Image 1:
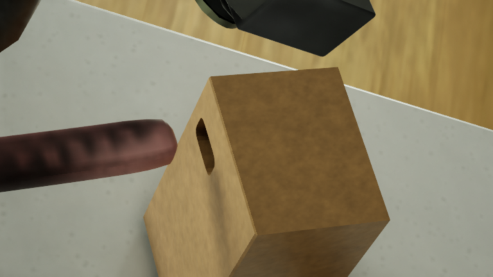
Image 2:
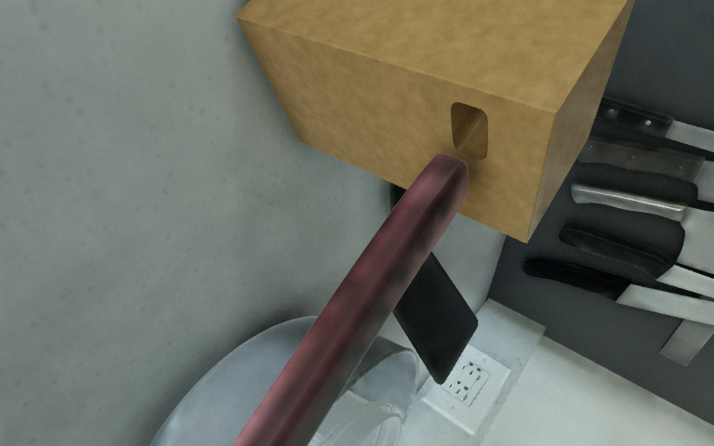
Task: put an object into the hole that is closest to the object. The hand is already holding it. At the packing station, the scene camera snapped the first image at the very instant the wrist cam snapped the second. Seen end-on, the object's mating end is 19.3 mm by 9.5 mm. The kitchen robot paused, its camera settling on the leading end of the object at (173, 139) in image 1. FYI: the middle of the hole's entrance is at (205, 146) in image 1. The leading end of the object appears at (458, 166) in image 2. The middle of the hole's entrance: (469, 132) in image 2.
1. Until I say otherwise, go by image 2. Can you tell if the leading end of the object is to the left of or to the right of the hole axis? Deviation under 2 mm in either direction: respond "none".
right
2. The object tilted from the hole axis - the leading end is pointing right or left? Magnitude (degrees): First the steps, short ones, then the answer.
Leading end at (458, 166)
50 mm back along its center line: (345, 329)
If it were straight, that would be at (346, 328)
The difference has a component of 0.2 px left
At about 4.4 px/mm, that's 0.2 / 4.4 = 0.0 mm
Its tail end leans asin(0.0 / 50) = 0° that way
=> 0°
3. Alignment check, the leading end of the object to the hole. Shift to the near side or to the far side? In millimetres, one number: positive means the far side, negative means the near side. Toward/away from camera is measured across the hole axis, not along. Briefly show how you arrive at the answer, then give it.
Image 2: leading end at (458, 166), hole at (469, 132)
Image 1: leading end at (173, 139), hole at (205, 146)
Let g be the gap along the axis, d the offset away from image 2's camera, and s the offset to the right in image 2
s ≈ 2.7 mm
In image 2 it looks 8.6 mm out along the axis: 0.82 g + 0.57 d - 0.01 s = 8.6
In image 1 it looks -3.6 mm across the axis (down is positive): 0.99 d - 0.12 s = -3.6
Solving: g = 12.8 mm, d = -3.3 mm
=> 3.3
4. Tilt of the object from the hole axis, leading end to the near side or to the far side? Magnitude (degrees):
4° to the near side
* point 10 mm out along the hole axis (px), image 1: (179, 149)
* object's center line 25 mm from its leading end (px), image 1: (108, 150)
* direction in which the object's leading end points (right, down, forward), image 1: [0.91, -0.16, 0.38]
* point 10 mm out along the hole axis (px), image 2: (451, 158)
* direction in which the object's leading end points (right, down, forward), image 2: [0.58, -0.79, 0.22]
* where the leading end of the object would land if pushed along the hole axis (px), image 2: (481, 131)
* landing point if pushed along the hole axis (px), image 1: (206, 136)
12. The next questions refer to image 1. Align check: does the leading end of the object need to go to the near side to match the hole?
no
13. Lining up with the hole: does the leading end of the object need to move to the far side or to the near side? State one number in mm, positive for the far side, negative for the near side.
2.2
